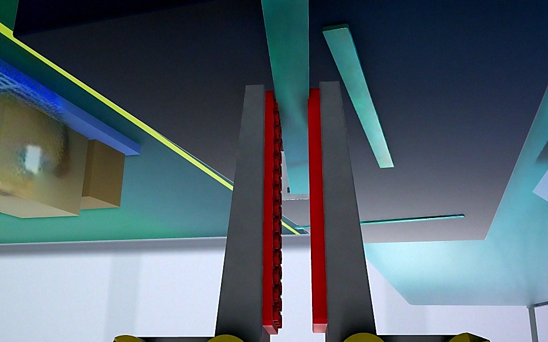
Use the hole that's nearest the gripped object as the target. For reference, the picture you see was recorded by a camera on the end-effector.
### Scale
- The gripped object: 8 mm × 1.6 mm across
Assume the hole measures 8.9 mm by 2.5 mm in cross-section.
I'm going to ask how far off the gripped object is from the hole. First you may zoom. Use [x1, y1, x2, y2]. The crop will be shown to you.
[250, 140, 350, 240]
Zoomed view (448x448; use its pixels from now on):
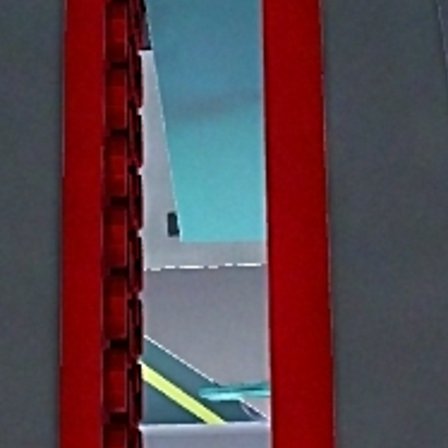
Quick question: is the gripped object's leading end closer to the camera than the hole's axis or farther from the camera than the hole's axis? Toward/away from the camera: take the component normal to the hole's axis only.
closer
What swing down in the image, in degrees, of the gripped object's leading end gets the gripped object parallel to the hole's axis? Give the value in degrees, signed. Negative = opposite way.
-13.9
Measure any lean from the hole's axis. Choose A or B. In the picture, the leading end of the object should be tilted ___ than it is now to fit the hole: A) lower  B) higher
B
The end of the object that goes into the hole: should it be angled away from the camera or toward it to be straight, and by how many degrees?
Toward the camera, 18.8°
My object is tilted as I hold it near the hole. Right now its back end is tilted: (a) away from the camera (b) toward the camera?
b
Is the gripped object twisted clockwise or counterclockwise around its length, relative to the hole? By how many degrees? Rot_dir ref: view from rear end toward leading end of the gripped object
counterclockwise, 0.2°
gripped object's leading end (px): x=223, y=233
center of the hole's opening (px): x=210, y=222
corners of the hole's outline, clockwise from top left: x=166, y=212, x=253, y=207, x=255, y=233, x=168, y=237
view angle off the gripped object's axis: 14.2°
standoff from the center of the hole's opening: 12.7 mm
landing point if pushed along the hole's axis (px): x=256, y=222
